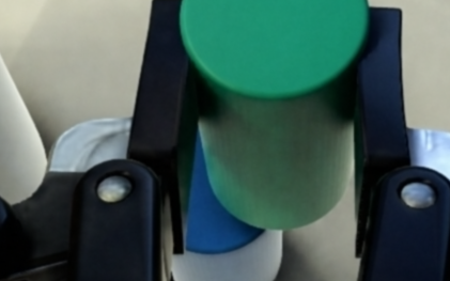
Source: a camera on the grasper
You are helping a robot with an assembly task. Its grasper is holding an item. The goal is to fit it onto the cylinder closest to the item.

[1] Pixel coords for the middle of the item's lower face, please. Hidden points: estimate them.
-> [279, 163]

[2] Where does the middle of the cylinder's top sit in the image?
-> [211, 183]

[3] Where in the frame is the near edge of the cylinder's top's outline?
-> [218, 253]

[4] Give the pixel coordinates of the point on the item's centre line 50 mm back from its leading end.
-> [275, 42]

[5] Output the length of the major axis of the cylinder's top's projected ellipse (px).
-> 143 px

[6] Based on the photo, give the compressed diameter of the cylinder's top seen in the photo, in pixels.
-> 134 px

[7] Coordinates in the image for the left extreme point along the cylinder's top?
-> [139, 191]

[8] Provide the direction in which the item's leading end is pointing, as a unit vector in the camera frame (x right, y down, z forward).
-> [-0.01, 0.41, 0.91]

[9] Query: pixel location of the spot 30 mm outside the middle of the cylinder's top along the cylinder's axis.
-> [201, 135]

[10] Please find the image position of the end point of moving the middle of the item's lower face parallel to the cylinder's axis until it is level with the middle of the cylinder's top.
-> [279, 172]

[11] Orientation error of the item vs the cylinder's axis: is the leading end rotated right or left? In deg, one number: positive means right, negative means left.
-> 0

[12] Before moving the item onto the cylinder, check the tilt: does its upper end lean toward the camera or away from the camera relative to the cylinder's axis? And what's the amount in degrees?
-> Away, 5 deg

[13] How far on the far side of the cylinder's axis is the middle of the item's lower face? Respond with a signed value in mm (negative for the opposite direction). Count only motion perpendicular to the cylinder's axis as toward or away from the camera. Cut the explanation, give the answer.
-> 0.8
